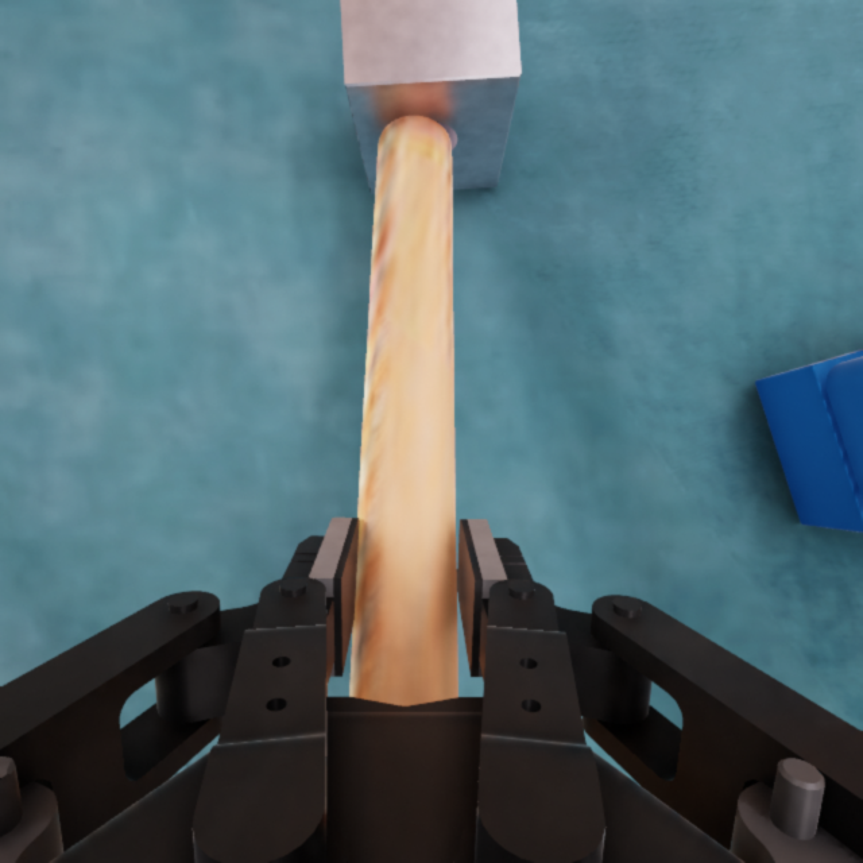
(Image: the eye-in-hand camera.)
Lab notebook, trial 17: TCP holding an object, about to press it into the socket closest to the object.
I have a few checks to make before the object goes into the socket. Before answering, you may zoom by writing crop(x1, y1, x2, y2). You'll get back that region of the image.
crop(220, 40, 590, 410)
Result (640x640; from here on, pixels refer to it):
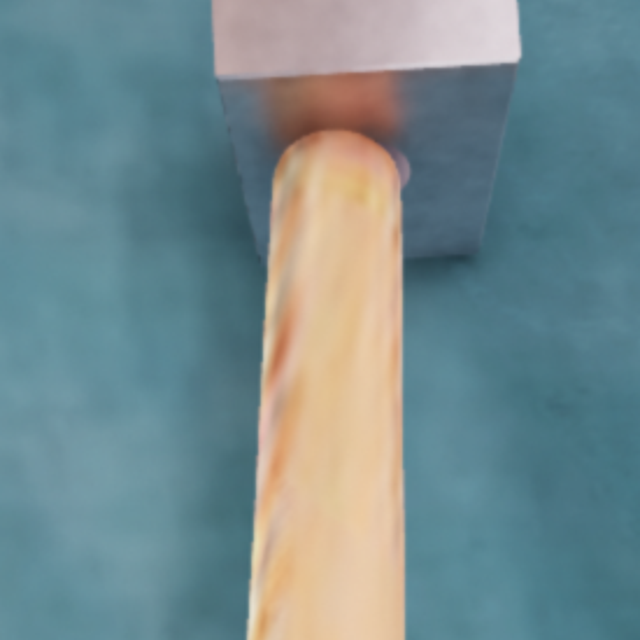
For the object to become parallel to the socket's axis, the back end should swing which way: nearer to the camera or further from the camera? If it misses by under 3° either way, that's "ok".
Further
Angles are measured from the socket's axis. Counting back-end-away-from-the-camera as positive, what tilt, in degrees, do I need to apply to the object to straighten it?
20.0 degrees
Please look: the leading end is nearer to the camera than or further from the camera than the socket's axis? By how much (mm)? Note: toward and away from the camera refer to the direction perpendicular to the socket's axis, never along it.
Nearer, 5.7 mm
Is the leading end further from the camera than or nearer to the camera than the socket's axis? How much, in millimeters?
Nearer, 5.7 mm
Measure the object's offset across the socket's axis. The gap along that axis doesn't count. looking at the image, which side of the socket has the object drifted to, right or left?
left
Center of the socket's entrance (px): (344, 176)
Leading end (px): (336, 181)
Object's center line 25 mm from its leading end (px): (335, 274)
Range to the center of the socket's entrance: 24.7 cm
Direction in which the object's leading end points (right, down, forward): [0.00, -0.92, 0.40]
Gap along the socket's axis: 4.3 mm
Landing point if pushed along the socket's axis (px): (335, 161)
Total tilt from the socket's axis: 20.2°
